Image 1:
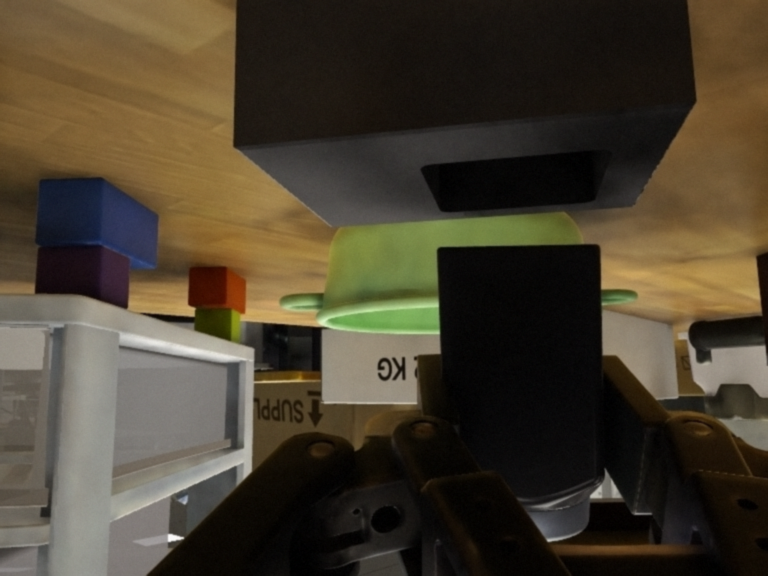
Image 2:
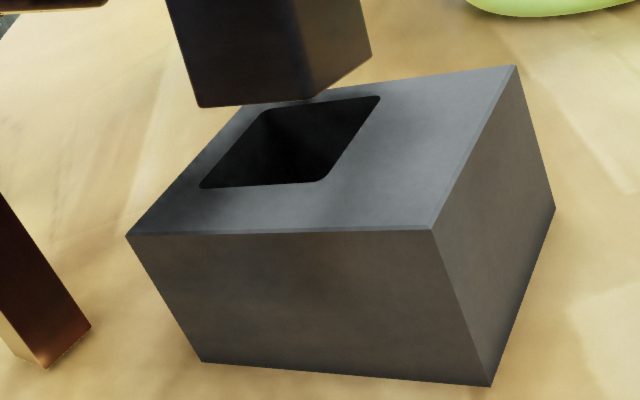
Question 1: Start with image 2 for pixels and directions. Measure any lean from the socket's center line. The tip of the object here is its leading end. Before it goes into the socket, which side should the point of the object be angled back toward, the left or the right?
It should be angled back toward the right.

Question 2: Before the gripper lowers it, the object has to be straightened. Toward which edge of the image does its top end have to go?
Left

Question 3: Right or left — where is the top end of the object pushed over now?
It is pushed over to the right.

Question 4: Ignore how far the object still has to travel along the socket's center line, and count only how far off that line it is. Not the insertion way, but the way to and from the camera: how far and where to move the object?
6.8 mm closer to the camera

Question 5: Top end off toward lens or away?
away

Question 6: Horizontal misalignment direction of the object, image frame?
right
